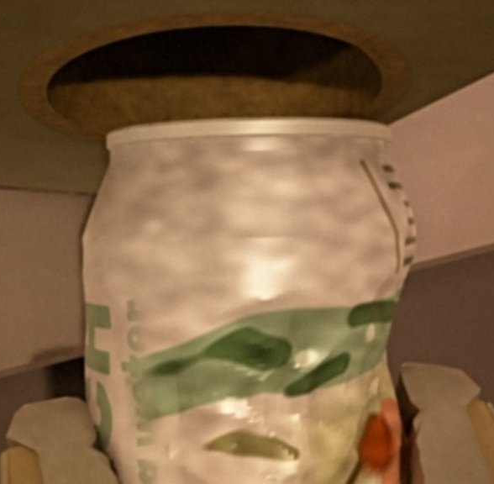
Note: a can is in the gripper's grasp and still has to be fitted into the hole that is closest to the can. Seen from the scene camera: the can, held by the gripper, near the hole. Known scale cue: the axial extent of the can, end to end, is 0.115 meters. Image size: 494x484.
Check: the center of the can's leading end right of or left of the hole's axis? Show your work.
Leading end at [248, 131], hole at [217, 95]
Gap along the axis ≈ 8.0 mm
Pushed straight in, it lands at [246, 92]
Its miss has a component of 29.2 px right
Scale that way ≈ 5.1 px/mm
Offset = 29.2 / 5.1 = 5.7 mm
So: right

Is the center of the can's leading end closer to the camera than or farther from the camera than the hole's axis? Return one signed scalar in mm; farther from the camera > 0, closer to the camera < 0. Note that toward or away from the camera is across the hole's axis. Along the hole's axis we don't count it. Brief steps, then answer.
Leading end at [248, 131], hole at [217, 95]
Gap along the axis ≈ 8.0 mm
Pushed straight in, it lands at [246, 92]
Its miss has a component of 1.3 px closer to the camera
Scale that way ≈ 1.77 px/mm
Offset = 1.3 / 1.77 = 0.7 mm
So: -0.7

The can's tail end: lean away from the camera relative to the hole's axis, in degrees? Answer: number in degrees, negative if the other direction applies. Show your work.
If it were straight, the can would be seen about 72° from end-on
It's seen about 85° from end-on
Its tail end leans 85 - 72 = 13° farther from the camera, so its leading end points closer to the camera
So: 13
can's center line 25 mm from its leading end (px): [251, 260]
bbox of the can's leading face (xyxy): [106, 116, 391, 142]
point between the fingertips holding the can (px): [239, 388]
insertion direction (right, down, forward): [-0.05, -0.98, 0.20]
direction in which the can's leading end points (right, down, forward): [-0.02, -1.00, -0.02]
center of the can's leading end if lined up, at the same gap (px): [218, 134]
